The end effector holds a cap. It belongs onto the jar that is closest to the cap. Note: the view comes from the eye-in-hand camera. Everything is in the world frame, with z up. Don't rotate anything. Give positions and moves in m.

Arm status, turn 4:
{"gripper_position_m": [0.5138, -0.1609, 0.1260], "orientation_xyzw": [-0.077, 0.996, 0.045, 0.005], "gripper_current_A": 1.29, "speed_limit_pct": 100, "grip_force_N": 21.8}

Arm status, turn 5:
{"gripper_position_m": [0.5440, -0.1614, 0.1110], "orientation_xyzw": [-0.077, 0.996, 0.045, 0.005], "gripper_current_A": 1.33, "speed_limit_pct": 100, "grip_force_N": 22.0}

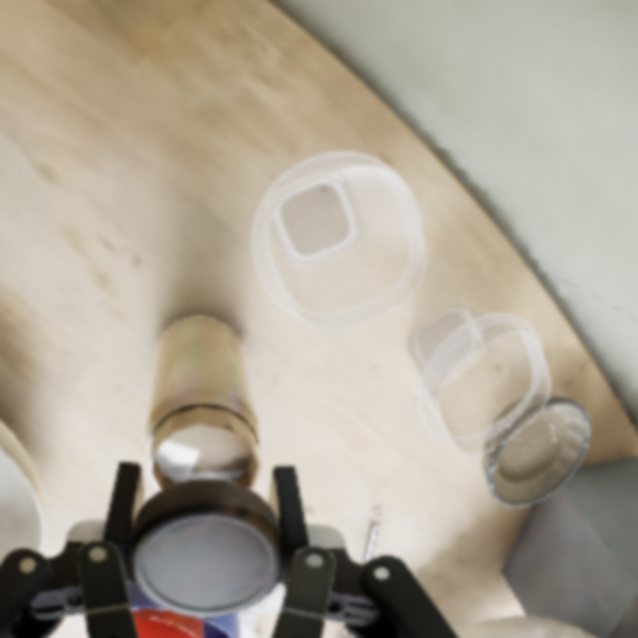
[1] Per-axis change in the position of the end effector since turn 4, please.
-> [0.0302, -0.0005, -0.0150]
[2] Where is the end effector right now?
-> [0.5440, -0.1614, 0.1110]
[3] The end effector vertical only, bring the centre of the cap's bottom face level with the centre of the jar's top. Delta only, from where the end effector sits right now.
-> [0.0000, 0.0000, -0.0336]
